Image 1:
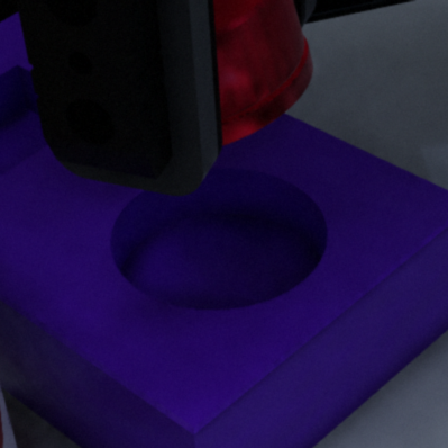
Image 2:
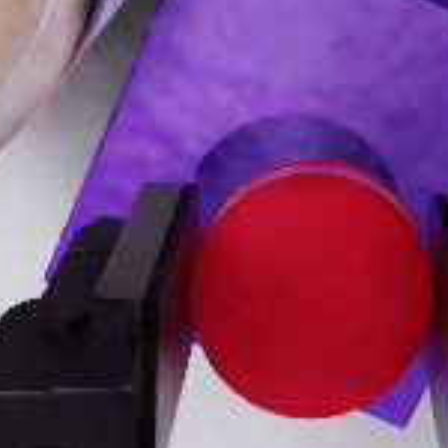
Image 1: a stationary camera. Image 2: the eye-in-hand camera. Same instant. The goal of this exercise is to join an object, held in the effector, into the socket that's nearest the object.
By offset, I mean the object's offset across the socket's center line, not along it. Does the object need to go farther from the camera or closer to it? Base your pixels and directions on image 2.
Farther from the camera, by 1.7 mm.
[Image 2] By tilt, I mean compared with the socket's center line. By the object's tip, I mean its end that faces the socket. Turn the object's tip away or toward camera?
toward
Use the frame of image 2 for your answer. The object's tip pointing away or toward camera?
away
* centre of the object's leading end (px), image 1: [206, 94]
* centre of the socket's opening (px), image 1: [217, 235]
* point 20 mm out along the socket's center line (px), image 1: [209, 124]
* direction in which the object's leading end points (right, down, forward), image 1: [0.33, 0.69, 0.64]
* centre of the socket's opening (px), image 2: [291, 220]
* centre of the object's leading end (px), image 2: [311, 275]
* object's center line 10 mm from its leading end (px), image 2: [310, 291]
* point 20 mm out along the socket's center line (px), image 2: [286, 277]
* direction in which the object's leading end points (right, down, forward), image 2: [0.02, -0.01, 1.00]
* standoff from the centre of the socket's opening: 22.4 mm
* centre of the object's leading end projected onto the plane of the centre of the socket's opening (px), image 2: [313, 211]
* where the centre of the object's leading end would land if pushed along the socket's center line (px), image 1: [215, 219]
